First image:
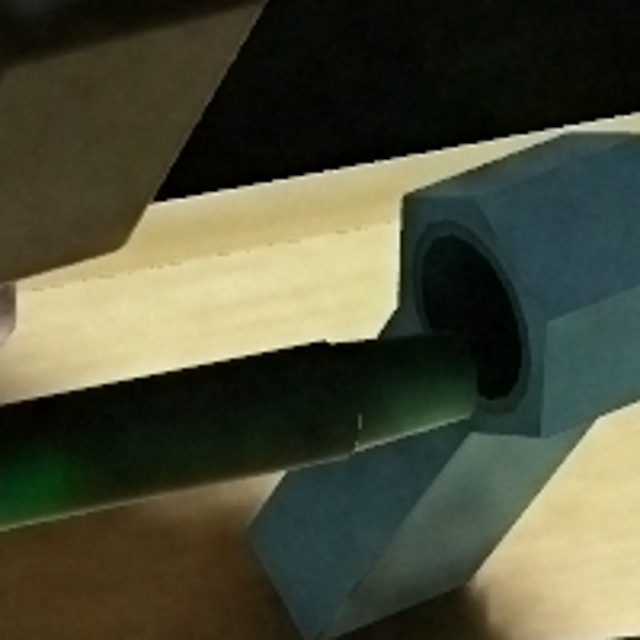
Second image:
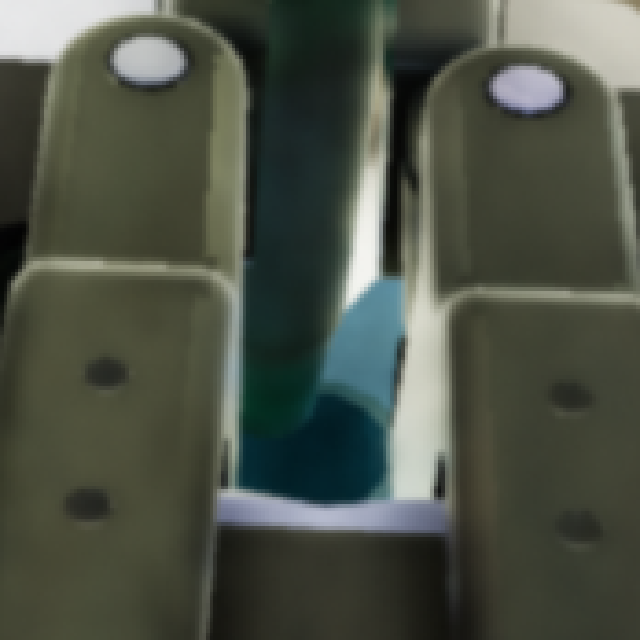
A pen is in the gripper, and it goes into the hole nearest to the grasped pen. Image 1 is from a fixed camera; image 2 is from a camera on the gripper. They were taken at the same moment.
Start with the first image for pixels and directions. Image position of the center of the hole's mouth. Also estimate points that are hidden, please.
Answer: (470, 317)
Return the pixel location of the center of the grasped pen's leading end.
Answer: (458, 373)
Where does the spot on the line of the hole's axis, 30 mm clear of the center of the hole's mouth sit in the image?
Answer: (217, 416)
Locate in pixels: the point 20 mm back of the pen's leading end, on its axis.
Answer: (274, 411)
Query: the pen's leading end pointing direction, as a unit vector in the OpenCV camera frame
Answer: [0.88, -0.17, 0.43]
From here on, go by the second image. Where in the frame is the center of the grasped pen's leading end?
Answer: (266, 401)
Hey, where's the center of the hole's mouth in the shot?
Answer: (298, 456)
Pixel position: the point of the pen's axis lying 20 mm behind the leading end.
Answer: (284, 257)
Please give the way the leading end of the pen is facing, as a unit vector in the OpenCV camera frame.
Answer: [-0.12, 0.66, 0.74]
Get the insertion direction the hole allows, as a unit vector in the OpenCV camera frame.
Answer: [0.03, 0.72, 0.69]
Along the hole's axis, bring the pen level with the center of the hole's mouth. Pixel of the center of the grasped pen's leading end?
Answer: (269, 428)
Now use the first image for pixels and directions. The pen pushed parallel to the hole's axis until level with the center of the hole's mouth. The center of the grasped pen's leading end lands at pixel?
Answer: (487, 362)
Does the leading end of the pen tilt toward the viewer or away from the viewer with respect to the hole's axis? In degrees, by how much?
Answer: Toward, 4°
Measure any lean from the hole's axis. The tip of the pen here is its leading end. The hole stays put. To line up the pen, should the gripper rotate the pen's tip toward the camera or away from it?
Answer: Rotate the tip 4° away from the camera.
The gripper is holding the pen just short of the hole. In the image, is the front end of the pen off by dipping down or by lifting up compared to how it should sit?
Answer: down
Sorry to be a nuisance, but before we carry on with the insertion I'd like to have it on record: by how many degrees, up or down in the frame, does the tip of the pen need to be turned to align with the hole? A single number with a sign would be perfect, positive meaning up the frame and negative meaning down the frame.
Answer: +9°
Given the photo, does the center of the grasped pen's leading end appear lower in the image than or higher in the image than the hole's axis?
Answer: Lower
